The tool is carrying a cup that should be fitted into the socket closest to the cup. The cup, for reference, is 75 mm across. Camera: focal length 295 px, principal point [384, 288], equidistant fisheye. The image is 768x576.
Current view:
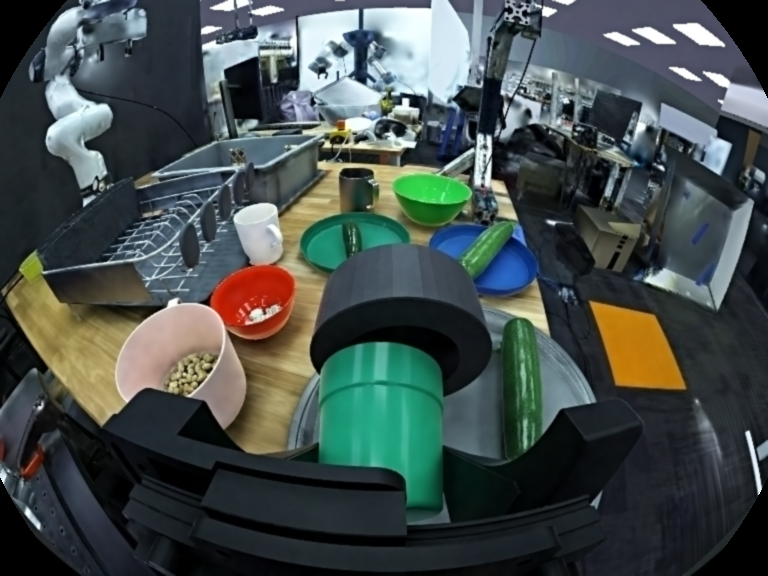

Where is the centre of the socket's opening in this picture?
[401, 364]

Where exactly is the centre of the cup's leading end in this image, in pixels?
[381, 381]

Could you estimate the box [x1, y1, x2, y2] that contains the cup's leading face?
[320, 340, 441, 411]

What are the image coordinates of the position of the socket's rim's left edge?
[342, 364]

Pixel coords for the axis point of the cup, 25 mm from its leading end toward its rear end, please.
[380, 416]

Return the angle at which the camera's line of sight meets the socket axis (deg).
56

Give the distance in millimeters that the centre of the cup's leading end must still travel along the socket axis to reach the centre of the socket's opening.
12.0 mm

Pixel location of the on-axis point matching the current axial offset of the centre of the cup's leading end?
[401, 380]

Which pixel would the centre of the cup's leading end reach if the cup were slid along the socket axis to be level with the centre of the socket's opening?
[381, 365]

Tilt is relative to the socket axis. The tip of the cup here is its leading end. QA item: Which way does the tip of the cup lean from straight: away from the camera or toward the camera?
The tip leans 4° away from the camera.

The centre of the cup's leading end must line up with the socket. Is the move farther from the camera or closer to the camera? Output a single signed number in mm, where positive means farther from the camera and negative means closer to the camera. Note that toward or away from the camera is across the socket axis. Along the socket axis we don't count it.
-1.2
